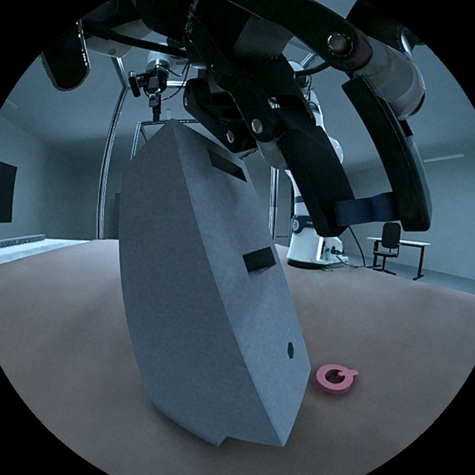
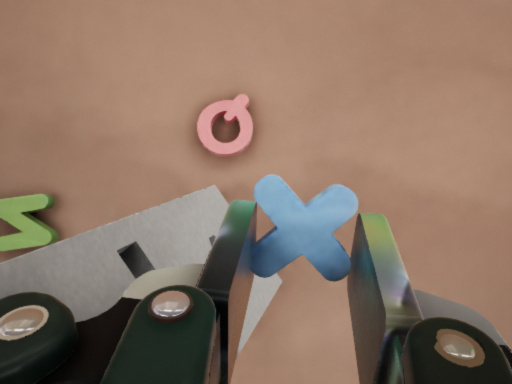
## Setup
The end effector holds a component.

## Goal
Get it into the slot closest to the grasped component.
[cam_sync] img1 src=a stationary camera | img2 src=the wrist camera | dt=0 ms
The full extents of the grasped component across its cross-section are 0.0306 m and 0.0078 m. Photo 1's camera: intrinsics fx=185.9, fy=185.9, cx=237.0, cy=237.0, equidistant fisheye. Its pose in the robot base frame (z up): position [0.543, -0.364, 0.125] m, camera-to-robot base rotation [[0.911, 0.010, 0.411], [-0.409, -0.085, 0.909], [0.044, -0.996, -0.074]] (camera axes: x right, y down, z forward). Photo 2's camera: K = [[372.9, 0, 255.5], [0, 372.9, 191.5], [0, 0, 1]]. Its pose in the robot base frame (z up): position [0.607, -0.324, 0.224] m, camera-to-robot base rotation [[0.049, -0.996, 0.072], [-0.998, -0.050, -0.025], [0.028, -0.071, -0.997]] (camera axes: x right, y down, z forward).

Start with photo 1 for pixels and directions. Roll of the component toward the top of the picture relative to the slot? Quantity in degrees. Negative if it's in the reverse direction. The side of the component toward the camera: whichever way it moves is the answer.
-4
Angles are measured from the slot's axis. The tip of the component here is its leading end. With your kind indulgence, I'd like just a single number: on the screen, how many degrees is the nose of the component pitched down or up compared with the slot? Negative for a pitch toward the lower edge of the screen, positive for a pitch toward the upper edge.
+12°
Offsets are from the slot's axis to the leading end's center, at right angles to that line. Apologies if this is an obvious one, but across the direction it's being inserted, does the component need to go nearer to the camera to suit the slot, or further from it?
further
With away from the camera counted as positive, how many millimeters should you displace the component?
8.9 mm
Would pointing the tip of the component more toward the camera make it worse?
Yes
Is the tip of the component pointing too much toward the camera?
Yes
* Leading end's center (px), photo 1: (335, 214)
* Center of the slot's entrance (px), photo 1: (262, 260)
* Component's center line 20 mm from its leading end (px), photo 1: (387, 207)
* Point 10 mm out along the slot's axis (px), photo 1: (283, 253)
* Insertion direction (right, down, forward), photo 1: [-0.83, 0.33, 0.46]
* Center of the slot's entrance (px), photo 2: (156, 289)
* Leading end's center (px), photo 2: (253, 267)
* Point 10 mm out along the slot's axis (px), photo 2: (179, 273)
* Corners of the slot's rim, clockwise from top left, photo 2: (116, 250), (136, 241), (194, 326), (179, 343)
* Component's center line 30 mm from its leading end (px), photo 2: (345, 188)
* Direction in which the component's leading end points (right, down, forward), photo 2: [-0.74, 0.66, 0.13]
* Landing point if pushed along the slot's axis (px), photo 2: (161, 325)
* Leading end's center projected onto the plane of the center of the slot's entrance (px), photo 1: (248, 247)
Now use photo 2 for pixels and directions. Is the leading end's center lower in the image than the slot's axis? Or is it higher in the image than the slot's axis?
Lower
